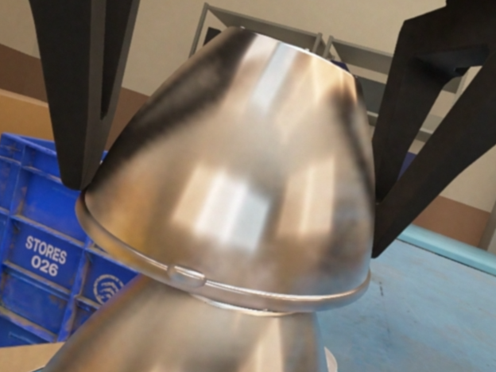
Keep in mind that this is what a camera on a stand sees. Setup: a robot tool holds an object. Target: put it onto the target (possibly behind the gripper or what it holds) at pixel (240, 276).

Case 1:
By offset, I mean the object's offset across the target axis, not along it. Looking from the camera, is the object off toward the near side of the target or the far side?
Far side
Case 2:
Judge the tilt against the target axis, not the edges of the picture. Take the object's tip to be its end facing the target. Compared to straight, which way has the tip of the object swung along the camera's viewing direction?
Away from the camera
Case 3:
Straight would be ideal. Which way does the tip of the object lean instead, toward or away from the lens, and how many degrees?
Away from the lens, 7°
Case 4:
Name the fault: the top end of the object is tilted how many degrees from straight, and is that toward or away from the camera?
7 degrees toward the camera
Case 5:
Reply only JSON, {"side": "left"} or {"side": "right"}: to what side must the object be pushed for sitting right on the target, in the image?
{"side": "right"}
